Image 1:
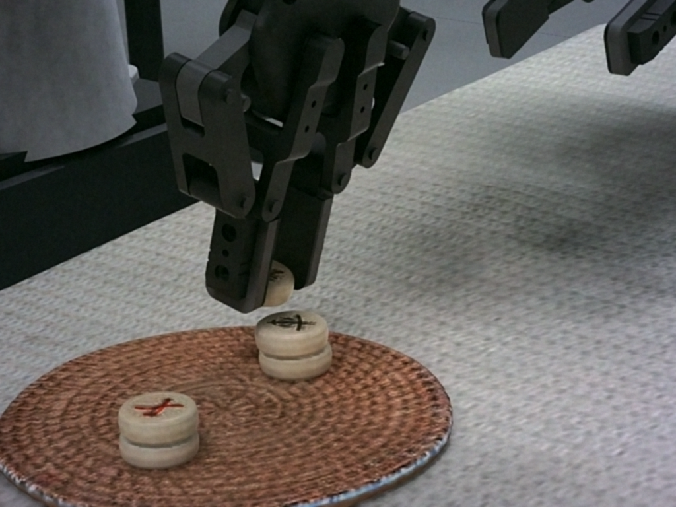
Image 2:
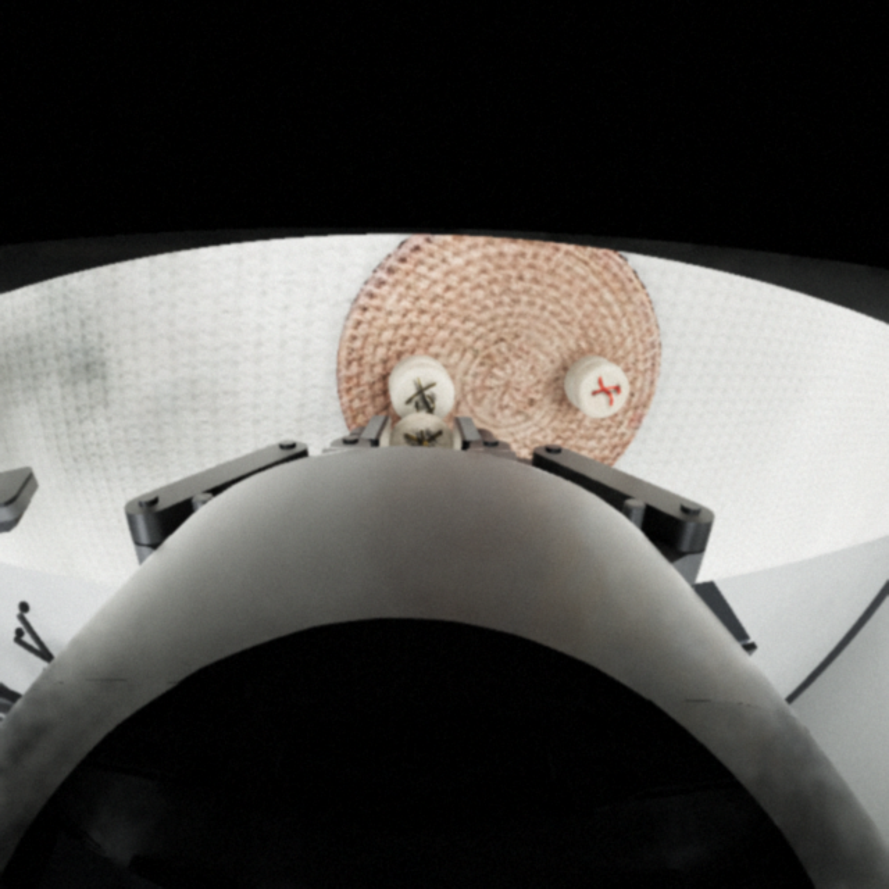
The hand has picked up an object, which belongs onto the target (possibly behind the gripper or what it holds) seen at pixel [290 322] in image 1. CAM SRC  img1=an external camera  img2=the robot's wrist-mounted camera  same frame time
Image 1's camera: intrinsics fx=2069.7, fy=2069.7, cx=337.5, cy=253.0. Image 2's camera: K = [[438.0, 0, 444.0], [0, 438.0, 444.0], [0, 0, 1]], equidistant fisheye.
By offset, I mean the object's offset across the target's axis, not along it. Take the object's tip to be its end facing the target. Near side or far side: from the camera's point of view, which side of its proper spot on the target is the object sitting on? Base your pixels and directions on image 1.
Far side
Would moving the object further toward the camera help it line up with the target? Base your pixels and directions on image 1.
Yes
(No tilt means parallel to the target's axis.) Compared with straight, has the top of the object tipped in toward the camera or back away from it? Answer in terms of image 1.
It has tipped 5 degrees in toward the camera.
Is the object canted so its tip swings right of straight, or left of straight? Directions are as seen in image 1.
Left
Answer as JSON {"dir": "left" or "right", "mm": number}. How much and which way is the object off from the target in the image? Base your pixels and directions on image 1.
{"dir": "left", "mm": 12.1}
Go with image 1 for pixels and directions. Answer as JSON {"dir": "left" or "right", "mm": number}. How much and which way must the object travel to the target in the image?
{"dir": "right", "mm": 12.1}
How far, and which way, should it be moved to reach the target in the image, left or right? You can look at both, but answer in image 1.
12.1 mm right
